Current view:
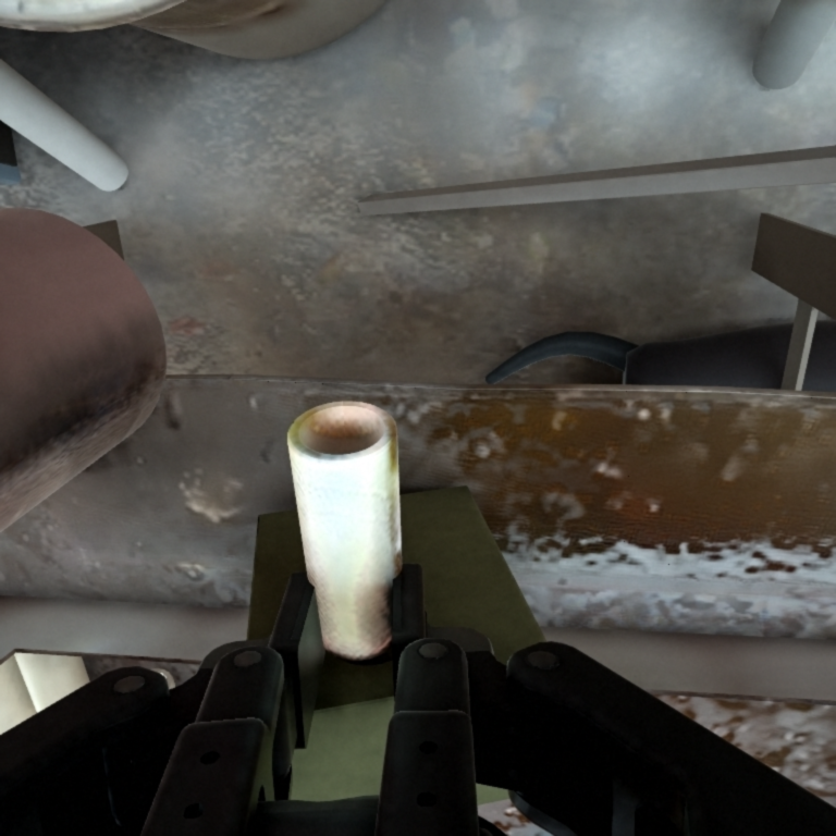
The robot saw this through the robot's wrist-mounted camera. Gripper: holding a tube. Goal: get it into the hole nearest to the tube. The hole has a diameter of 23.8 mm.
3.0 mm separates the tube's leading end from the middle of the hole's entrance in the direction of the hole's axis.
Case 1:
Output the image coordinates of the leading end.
(360, 624)
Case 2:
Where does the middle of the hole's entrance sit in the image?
(372, 631)
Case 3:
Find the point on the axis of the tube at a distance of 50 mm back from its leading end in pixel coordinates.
(345, 466)
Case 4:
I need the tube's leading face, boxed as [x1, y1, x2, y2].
[315, 590, 403, 661]
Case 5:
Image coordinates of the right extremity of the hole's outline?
(418, 624)
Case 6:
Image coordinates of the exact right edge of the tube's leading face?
(403, 618)
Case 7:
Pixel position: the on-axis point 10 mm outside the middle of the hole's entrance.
(368, 599)
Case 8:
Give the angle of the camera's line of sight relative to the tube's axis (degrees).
40 deg
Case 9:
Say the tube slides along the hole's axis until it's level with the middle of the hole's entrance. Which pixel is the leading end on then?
(361, 633)
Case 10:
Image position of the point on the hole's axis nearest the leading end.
(371, 621)
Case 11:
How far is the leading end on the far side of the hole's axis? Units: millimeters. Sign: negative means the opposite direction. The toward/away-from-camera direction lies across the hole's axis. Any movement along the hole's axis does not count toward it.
0
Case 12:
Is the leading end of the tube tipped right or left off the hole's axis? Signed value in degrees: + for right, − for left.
-1
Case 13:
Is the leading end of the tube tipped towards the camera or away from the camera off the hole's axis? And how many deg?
Away, 11 deg
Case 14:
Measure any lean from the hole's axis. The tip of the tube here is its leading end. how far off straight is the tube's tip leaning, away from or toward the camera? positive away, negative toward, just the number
+11°
